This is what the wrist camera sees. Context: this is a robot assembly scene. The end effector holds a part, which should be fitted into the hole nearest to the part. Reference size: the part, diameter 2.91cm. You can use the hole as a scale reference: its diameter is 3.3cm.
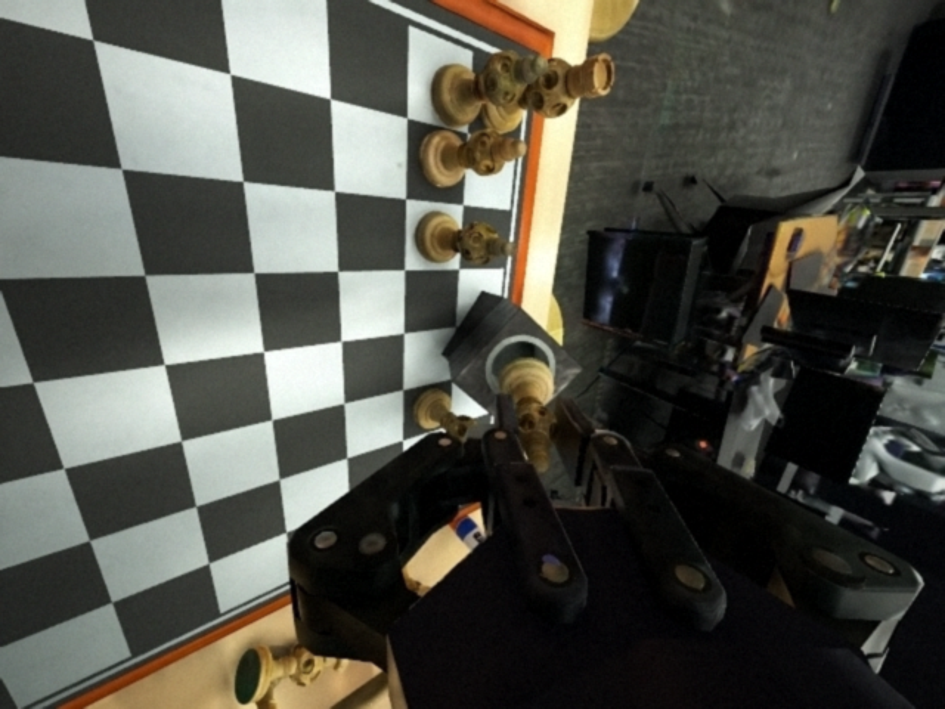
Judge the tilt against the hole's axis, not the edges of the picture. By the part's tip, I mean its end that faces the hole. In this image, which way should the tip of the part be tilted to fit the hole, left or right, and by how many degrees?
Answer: Left, 8 degrees

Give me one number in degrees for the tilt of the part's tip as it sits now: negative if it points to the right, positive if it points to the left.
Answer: -8°

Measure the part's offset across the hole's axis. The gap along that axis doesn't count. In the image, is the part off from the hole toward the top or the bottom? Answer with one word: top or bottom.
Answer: bottom

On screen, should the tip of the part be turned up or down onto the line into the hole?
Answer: down

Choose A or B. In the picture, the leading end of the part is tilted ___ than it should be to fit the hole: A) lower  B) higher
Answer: B

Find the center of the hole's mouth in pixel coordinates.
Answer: (520, 369)

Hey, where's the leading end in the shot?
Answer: (525, 380)

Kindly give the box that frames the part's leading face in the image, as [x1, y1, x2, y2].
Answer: [498, 356, 551, 402]

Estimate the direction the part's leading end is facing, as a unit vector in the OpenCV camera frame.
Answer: [0.04, -0.41, 0.91]

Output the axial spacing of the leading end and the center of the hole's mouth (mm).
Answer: 6.2 mm

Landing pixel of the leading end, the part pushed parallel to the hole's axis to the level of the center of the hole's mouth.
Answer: (522, 376)
